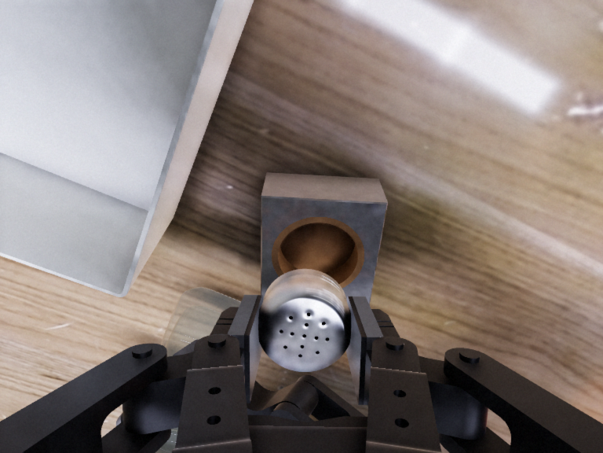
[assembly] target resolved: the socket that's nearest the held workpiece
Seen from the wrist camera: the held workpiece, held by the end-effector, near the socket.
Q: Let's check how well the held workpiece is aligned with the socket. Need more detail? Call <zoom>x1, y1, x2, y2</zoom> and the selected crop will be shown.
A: <zoom>200, 170, 420, 390</zoom>
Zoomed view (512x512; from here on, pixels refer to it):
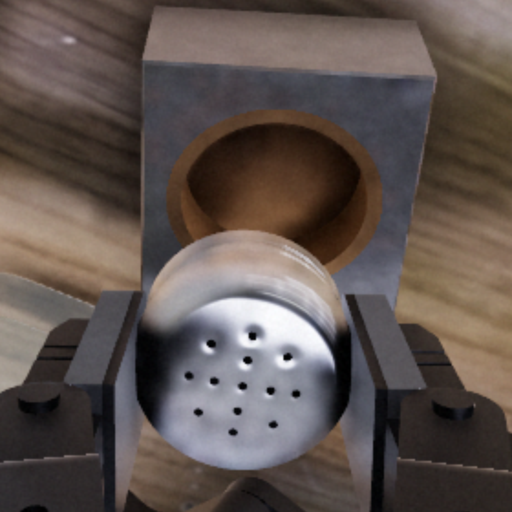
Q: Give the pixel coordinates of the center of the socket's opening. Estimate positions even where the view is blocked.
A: (274, 204)
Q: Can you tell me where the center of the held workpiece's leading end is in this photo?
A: (244, 322)
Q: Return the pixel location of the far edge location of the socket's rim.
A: (274, 277)
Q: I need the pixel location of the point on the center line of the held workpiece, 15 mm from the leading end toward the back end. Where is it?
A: (243, 367)
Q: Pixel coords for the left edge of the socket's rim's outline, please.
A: (181, 205)
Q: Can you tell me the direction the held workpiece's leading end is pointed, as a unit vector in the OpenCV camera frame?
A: [0.02, -0.26, 0.97]
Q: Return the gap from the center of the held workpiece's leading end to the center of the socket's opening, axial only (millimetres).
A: 27 mm
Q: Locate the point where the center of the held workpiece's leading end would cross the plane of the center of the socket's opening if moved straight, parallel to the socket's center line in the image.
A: (245, 229)
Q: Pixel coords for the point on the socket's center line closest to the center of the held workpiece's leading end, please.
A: (277, 295)
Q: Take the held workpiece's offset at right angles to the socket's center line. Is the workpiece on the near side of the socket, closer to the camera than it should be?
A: No
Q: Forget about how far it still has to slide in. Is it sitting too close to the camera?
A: No
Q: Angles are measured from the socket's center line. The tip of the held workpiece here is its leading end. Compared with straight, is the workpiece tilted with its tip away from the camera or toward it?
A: It's tilted with its tip away from the camera.
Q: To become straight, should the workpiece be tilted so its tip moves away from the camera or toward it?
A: It should be tilted so its tip moves toward the camera.
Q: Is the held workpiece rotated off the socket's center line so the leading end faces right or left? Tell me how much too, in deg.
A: 0°
